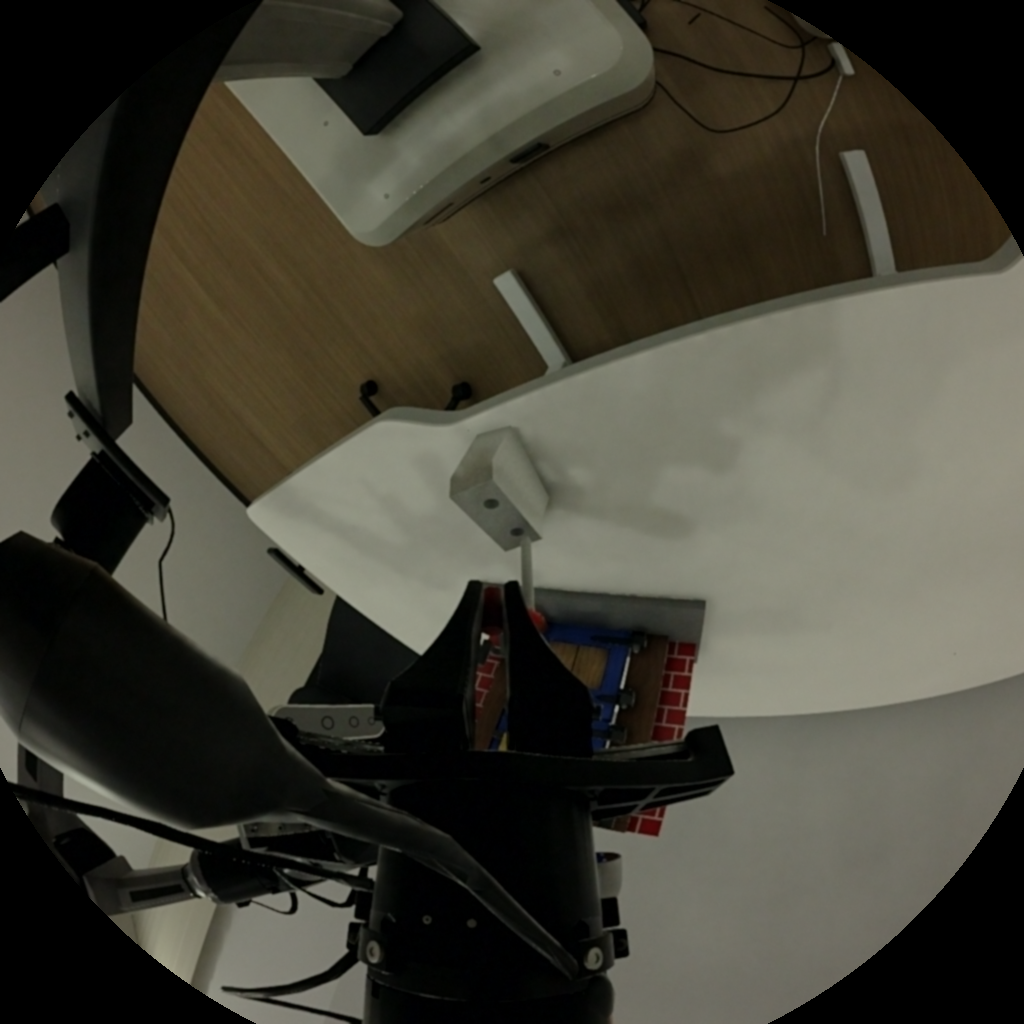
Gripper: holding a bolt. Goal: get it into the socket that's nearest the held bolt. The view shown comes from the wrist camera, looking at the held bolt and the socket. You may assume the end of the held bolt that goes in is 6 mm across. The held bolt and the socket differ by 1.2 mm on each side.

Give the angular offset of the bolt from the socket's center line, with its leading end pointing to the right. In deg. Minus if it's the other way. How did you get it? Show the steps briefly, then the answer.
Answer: Leading end at (525, 536)
30 mm back along its center line: (527, 580)
If it were straight, that would be at (530, 584)
The difference has a component of 2.9 px to the left
At about 1.95 px/mm, that's 2.9 / 1.95 = 1.5 mm
Its rear end leans asin(1.5 / 30) = 3° that way, so its leading end points to the right
So: +3
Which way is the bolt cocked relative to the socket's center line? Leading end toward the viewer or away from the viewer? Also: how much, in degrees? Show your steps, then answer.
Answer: If it were straight, the bolt would be seen about 55° from end-on
It's seen about 48° from end-on
Its rear end leans 55 - 48 = 7° toward the viewer, so its leading end points away from the viewer
So: away, 7°
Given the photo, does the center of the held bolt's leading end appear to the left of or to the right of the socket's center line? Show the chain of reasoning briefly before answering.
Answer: Leading end at (525, 536), socket at (517, 532)
Gap along the axis ≈ 5.6 mm
Pushed straight in, it lands at (524, 528)
Its miss has a component of 7.9 px to the right
Scale that way ≈ 1.76 px/mm
Offset = 7.9 / 1.76 = 4.5 mm
So: right
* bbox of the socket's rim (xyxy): [509, 527, 524, 536]
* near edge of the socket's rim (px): (516, 527)
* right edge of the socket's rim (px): (524, 531)
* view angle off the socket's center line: 54°
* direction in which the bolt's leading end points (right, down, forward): [0.00, -0.70, 0.72]
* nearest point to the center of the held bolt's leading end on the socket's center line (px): (517, 540)
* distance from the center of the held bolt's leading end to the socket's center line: 5.2 mm
